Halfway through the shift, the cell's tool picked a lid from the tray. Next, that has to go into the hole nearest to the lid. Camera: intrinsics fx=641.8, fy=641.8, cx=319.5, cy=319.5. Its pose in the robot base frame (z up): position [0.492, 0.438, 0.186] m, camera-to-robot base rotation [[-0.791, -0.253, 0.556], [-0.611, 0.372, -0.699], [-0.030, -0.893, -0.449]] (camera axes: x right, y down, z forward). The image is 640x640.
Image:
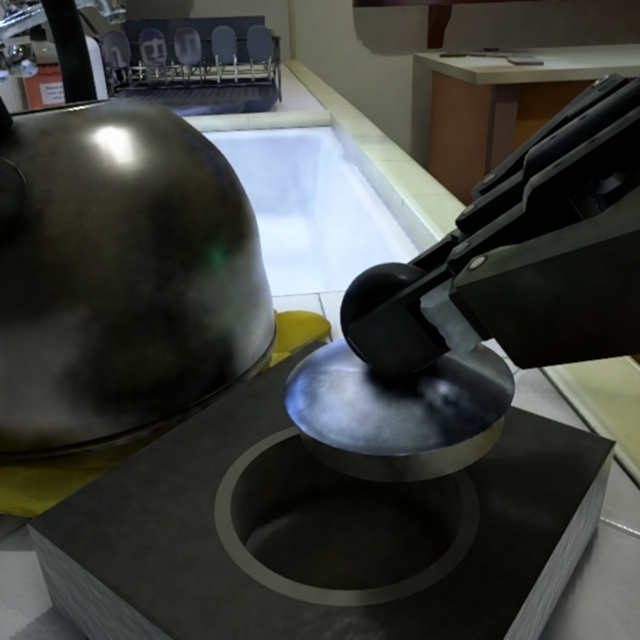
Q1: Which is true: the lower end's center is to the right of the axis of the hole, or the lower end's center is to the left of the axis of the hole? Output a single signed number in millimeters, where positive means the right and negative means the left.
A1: +17
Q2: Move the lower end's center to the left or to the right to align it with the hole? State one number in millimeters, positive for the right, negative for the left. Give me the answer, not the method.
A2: -17
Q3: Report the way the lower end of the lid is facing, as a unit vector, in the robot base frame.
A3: [-0.07, -0.05, -1.00]
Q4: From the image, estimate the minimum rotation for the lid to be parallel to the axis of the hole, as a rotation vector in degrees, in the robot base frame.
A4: [3, -4, 0]
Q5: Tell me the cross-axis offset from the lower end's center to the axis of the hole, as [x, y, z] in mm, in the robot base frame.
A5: [5.1, 24.0, 0.0]
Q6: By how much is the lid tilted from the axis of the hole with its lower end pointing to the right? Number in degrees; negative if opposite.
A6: +5
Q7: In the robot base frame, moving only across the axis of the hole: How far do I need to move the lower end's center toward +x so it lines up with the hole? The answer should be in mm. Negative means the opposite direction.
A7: +5
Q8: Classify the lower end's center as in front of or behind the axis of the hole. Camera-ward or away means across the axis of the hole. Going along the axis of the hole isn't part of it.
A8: Behind
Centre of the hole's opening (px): [345, 495]
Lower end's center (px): [398, 413]
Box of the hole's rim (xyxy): [230, 426, 463, 589]
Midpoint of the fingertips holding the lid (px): [375, 336]
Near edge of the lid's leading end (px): [402, 482]
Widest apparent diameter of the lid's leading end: 205 px
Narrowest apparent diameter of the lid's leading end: 120 px
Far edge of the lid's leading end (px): [395, 361]
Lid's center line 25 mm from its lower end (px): [393, 349]
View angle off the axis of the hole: 48°
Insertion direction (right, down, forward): [0.03, 0.89, 0.45]
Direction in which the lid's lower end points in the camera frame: [0.12, 0.89, 0.44]
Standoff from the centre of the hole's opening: 21 mm
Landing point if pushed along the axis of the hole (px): [397, 462]
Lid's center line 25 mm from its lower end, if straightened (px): [400, 348]
